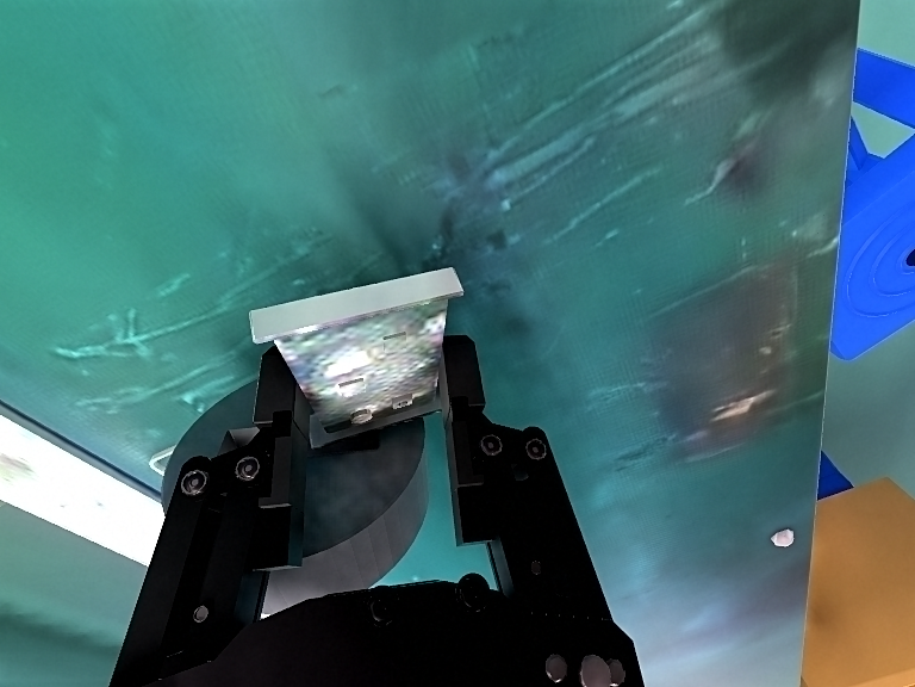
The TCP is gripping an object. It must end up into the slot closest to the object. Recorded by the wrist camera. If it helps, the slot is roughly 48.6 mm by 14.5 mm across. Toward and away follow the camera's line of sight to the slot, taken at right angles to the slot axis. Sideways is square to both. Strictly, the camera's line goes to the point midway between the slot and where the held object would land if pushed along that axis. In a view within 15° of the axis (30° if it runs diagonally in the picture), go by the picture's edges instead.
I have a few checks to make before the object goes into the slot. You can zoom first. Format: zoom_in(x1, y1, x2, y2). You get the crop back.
zoom_in(70, 70, 580, 580)
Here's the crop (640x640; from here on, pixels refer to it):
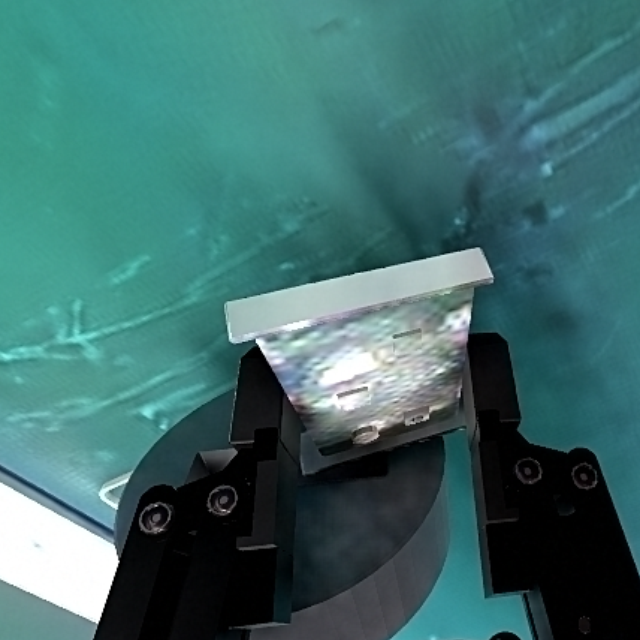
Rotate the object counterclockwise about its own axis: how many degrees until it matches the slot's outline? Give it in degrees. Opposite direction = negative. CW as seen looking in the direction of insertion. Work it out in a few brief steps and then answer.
Across its leading end, its midline runs from (299, 456) to (473, 406)
Matched to the slot, that would run from (298, 437) to (477, 423)
So it's rolled about 13° counterclockwise
So: -13
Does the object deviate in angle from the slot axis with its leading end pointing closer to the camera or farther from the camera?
Farther
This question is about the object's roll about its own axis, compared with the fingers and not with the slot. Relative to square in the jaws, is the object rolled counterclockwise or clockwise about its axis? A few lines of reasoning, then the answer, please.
Across its leading end, its midline runs from (299, 456) to (473, 406)
Square in the fingers, that would run from (298, 437) to (477, 423)
So it's rolled about 13° counterclockwise
So: Counterclockwise
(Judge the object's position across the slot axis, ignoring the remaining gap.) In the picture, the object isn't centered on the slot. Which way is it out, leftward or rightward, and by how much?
Rightward, 25.4 mm
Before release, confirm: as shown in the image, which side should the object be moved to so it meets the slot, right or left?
Left
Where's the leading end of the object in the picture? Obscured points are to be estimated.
(390, 430)
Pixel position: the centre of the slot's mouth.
(289, 463)
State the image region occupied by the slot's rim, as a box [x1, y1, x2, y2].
[178, 432, 388, 498]
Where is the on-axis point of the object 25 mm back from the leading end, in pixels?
(382, 390)
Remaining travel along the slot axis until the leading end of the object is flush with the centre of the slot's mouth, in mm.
4.0 mm
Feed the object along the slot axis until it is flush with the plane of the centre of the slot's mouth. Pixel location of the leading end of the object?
(391, 441)
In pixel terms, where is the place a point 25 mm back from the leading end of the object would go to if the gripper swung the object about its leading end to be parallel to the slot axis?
(376, 352)
